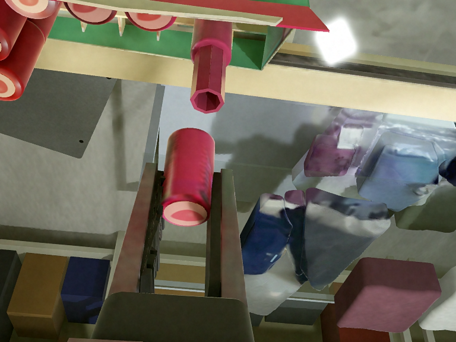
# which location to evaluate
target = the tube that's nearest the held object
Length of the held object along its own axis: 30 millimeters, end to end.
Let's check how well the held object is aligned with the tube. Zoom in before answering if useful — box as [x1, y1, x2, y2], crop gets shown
[100, 30, 310, 240]
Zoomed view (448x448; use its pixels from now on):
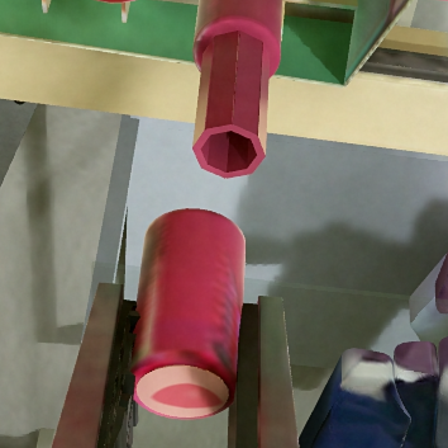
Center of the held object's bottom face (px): (195, 241)
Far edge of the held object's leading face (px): (192, 273)
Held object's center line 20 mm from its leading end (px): (187, 337)
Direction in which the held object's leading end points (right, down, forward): [0.02, -0.78, 0.62]
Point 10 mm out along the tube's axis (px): (226, 192)
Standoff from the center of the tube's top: 18.3 mm
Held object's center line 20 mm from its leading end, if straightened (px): (185, 336)
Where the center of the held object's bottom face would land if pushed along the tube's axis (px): (202, 166)
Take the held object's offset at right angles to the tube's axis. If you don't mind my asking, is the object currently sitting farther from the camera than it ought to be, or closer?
farther
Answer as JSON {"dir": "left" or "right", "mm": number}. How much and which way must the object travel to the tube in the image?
{"dir": "right", "mm": 4.4}
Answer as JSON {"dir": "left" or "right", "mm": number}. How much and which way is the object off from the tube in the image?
{"dir": "left", "mm": 4.4}
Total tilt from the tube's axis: 1.1°
